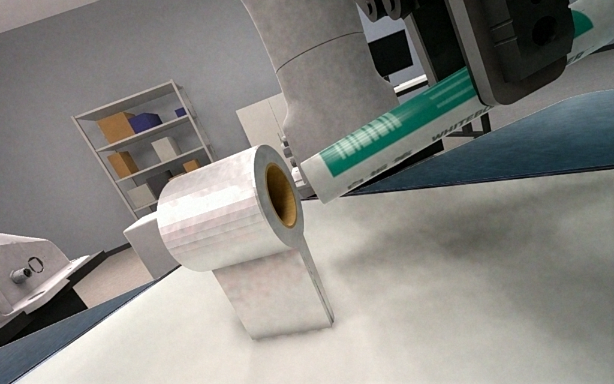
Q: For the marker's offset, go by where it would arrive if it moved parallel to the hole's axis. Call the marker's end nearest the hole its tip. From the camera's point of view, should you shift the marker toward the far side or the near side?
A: The near side
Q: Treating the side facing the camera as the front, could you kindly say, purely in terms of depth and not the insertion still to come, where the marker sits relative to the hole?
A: Behind it
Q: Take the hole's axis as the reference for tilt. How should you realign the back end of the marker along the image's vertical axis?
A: Tilt it down
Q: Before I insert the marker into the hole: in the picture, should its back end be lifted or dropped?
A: Dropped
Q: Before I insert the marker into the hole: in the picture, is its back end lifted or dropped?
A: Lifted
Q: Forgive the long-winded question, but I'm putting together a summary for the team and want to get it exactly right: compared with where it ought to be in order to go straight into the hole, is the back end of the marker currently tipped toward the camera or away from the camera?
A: Away
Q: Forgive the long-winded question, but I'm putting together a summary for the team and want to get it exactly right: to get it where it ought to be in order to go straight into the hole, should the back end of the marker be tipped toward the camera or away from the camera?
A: Toward
